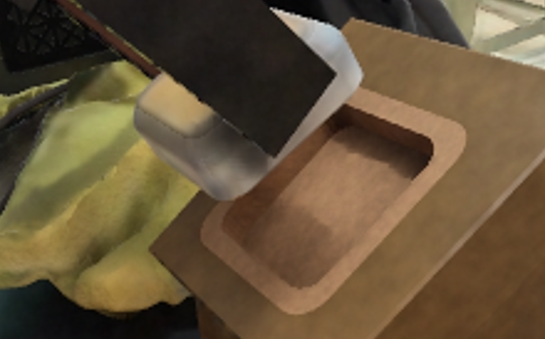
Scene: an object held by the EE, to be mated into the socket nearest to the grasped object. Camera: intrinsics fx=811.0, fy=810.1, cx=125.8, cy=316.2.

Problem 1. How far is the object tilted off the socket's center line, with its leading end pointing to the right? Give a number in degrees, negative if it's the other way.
-6.6
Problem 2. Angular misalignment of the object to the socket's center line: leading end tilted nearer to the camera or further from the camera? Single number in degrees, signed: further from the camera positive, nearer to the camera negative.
-0.7
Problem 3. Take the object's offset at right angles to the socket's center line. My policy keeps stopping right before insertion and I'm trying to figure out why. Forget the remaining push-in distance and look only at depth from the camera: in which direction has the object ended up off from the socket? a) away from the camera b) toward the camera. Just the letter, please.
a
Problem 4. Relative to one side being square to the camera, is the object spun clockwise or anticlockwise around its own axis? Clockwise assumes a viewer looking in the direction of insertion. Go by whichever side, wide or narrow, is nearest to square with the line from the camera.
Anticlockwise
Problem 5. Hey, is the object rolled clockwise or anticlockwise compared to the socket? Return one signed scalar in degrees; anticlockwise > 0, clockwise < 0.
0.0
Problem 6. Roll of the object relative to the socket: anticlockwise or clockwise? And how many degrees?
0.0°
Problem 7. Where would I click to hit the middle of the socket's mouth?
x=317, y=189
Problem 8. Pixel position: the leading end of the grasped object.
x=253, y=119
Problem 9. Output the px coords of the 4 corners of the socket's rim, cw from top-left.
x=329, y=96, x=446, y=144, x=304, y=298, x=213, y=225
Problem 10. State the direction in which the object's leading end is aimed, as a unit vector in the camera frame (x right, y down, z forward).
[0.57, 0.57, 0.59]
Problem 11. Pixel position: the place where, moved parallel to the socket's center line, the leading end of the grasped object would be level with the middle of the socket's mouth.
x=313, y=186
